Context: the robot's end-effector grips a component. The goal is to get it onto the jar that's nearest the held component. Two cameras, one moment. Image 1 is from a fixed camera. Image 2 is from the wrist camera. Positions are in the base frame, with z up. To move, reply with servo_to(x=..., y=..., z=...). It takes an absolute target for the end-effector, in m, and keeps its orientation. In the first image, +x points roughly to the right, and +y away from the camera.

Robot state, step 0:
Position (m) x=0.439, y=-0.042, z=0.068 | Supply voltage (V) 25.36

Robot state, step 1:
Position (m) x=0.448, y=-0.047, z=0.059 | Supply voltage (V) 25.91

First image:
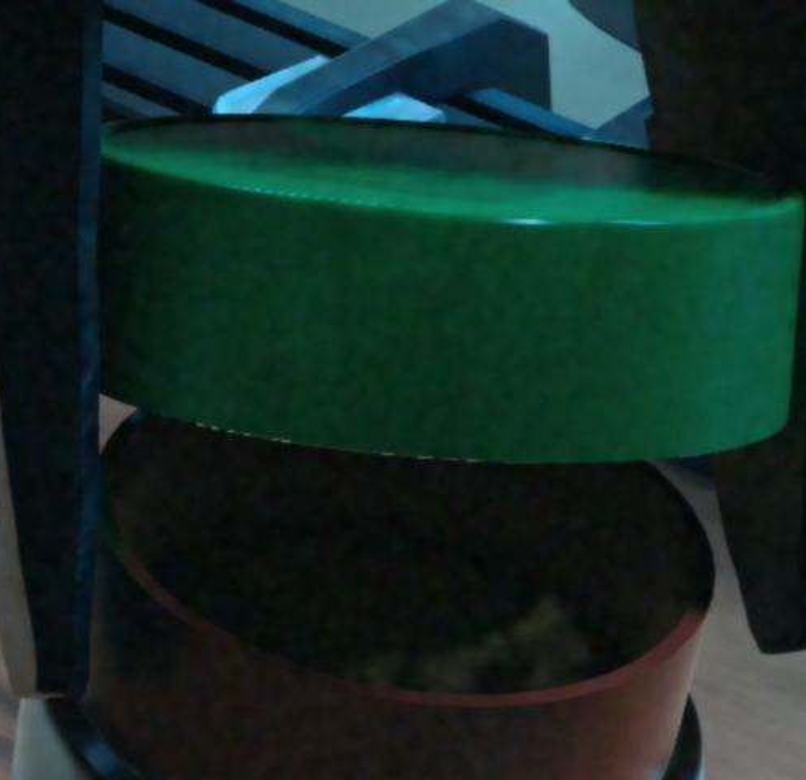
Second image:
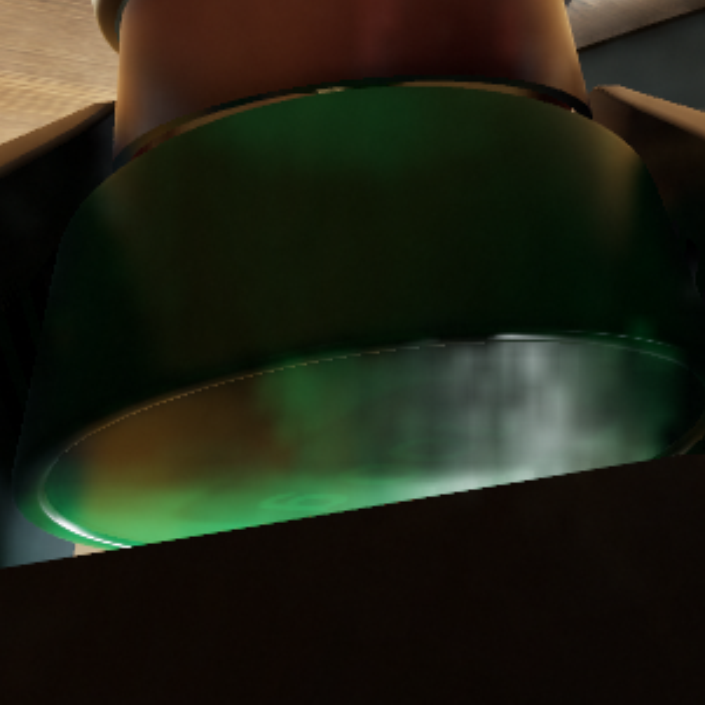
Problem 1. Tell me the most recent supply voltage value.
25.91 V
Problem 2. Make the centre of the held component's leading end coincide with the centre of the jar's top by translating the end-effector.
servo_to(x=0.449, y=-0.049, z=0.046)
